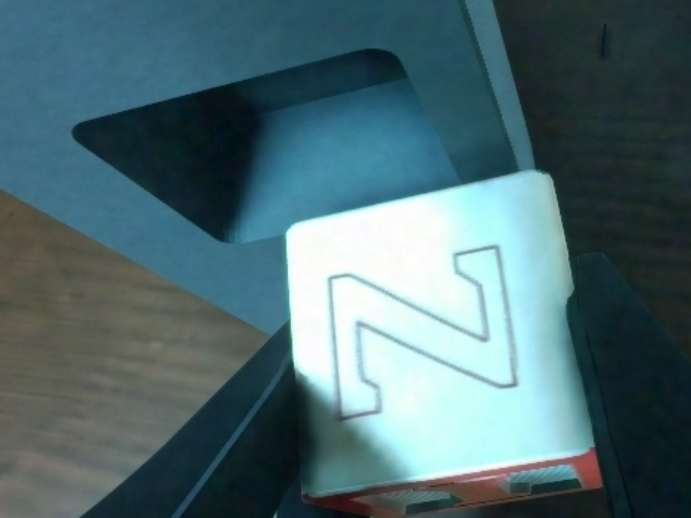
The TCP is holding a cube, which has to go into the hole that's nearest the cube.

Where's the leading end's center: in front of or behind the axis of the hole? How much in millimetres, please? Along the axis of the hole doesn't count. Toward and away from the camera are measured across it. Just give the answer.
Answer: 16.6 mm behind
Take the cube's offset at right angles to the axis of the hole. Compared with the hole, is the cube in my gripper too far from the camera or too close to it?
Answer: It's too far from the camera.
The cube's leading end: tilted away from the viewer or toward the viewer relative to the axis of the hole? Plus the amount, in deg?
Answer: 3° away
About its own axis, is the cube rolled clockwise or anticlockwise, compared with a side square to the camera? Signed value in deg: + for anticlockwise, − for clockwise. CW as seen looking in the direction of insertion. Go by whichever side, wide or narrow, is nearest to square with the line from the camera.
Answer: 10
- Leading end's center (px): [441, 248]
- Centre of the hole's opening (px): [291, 166]
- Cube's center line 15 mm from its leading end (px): [457, 363]
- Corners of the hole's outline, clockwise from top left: [57, 128], [390, 41], [467, 194], [226, 247]
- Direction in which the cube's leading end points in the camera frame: [-0.12, -0.93, 0.35]
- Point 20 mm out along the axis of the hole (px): [305, 351]
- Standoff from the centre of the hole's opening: 4.1 mm
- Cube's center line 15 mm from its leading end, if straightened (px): [457, 365]
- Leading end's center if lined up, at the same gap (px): [294, 201]
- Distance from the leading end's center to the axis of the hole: 22.9 mm
